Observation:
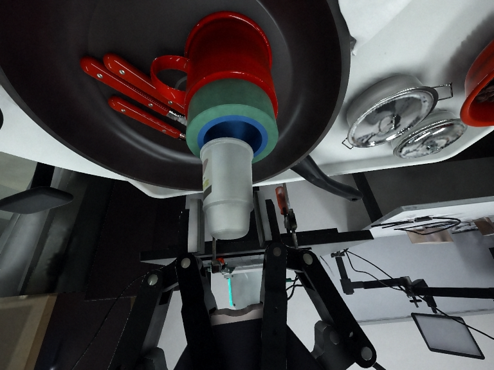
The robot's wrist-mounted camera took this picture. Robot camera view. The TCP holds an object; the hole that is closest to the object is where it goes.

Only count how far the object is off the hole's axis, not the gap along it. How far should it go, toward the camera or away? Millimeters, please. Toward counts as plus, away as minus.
+14.6 mm
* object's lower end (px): (227,155)
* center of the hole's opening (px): (233,142)
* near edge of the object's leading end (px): (225,136)
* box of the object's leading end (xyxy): [200, 137, 253, 169]
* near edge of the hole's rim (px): (232,120)
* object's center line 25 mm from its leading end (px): (227,179)
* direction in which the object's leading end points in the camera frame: [-0.07, -0.89, 0.46]
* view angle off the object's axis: 53 deg
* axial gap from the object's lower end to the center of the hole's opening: 1.1 mm
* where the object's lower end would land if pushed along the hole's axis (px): (227,154)
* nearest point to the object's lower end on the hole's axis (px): (233,144)
